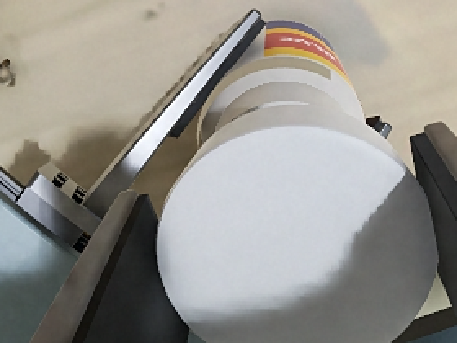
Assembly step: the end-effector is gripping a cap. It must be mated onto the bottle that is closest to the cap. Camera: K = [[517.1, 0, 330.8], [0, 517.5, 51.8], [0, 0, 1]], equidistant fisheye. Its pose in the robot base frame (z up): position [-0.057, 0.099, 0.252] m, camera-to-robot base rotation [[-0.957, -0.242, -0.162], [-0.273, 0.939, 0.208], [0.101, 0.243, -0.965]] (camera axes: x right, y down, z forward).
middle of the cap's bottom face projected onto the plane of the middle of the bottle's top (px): (291, 149)
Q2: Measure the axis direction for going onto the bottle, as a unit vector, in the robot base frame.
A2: [0.00, 0.00, -1.00]
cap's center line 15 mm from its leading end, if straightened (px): (301, 265)
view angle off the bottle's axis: 28°
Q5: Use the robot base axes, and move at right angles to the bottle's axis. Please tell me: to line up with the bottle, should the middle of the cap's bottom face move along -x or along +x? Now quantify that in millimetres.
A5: -x, 0.6 mm
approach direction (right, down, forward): [-0.10, -0.24, 0.96]
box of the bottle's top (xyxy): [206, 101, 366, 243]
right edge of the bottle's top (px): (367, 172)
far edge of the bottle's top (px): (290, 243)
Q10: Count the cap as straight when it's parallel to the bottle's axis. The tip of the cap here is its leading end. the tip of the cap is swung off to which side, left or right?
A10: right
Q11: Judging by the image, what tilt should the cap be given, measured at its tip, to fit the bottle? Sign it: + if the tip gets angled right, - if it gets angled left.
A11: -2°
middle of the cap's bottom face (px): (297, 223)
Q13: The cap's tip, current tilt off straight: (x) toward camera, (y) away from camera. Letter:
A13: y
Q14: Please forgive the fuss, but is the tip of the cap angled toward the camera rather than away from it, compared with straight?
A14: No
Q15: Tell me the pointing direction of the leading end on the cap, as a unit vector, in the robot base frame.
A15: [-0.08, 0.16, -0.98]
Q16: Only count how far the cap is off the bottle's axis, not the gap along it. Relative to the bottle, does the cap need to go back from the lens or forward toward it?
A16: Back from the lens, 8.7 mm.
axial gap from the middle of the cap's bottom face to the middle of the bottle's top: 38.0 mm
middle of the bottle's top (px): (286, 177)
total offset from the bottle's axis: 8.9 mm
